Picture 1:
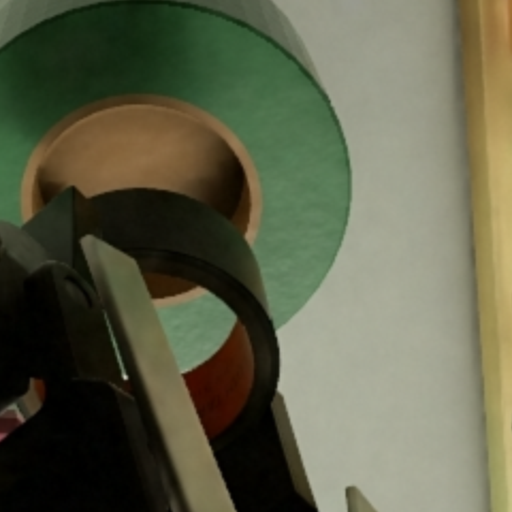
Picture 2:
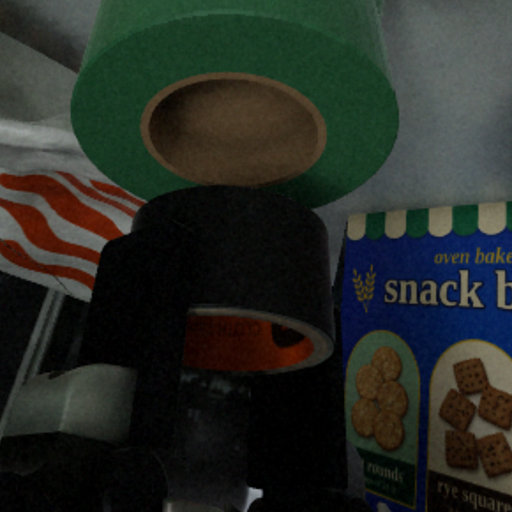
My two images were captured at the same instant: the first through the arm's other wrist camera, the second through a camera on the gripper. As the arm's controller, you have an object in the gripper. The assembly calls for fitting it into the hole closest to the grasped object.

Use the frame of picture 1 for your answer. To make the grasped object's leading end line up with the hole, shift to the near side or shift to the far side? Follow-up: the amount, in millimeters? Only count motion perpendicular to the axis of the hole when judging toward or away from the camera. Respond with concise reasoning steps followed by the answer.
Picture 1: leading end at [141, 298], hole at [141, 207]
Picture 2: leading end at [229, 234], hole at [233, 137]
Let g be the gap along the axis, d the offset away from picture 1's camera, and s the offset to the right in picture 1
s ≈ -0.3 mm
In picture 1 it looks 17.2 mm out along the axis: 0.46 g + 0.89 d = 17.2
In picture 2 it looks 23.0 mm out along the axis: 0.78 g - 0.62 d + 0.02 s = 23.0
Solving: g = 31.8 mm, d = 2.9 mm
So: Near side, 2.9 mm
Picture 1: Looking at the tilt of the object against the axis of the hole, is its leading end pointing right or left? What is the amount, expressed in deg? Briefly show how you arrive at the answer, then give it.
Leading end at [141, 298]
10 mm back along its center line: [142, 325]
If it were straight, that would be at [142, 327]
The difference has a component of 0.3 px right
At about 5.49 px/mm, that's 0.3 / 5.49 = 0.1 mm
Its tail end leans asin(0.1 / 10) = 1° that way, so its leading end points left
So: Left, 1°
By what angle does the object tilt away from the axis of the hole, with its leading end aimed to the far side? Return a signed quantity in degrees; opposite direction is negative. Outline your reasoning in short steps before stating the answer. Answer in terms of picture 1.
If it were straight, the object would be seen about 32° from end-on
It's seen about 30° from end-on
Its tail end leans 32 - 30 = 2° to the near side, so its leading end points to the far side
So: +2
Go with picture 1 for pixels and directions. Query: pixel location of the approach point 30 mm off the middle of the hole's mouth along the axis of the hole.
[143, 280]
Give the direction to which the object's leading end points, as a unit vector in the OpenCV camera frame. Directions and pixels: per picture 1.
[-0.01, -0.48, 0.88]
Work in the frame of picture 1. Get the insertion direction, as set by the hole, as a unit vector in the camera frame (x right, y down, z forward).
[-0.01, -0.52, 0.85]
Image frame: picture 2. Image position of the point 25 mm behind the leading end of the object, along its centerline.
[224, 344]
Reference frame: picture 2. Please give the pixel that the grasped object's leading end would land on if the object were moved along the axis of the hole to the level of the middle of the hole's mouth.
[234, 130]
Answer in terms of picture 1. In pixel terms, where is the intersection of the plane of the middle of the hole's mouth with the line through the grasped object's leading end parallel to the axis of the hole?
[140, 219]
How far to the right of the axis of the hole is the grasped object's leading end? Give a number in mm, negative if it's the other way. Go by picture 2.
+0.2
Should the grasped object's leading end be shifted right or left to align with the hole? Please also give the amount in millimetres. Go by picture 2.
Left, 0.2 mm
